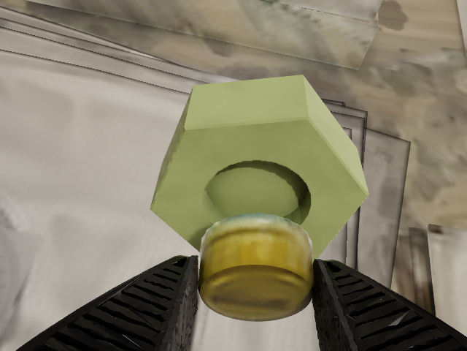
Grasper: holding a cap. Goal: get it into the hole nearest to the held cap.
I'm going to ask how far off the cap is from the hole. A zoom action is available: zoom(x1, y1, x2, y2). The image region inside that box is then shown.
zoom(160, 80, 410, 330)
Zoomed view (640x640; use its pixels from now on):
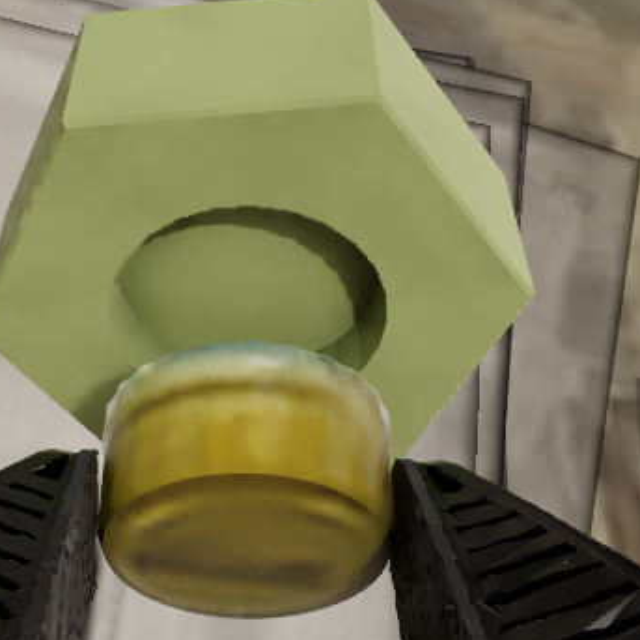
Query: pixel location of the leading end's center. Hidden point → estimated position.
[246, 430]
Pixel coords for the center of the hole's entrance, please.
[247, 316]
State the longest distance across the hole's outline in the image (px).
279 px
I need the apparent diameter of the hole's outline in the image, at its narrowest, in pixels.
207 px
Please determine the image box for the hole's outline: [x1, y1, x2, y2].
[108, 205, 387, 413]
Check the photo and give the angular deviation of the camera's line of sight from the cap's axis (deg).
55 deg
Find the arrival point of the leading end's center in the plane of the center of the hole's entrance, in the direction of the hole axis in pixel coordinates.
[248, 286]
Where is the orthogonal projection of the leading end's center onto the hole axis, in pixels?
[245, 460]
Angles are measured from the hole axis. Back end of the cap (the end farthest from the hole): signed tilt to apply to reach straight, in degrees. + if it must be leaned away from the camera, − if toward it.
-8°
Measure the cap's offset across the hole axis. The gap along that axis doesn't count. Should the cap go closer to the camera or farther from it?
Farther
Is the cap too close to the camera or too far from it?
Too close
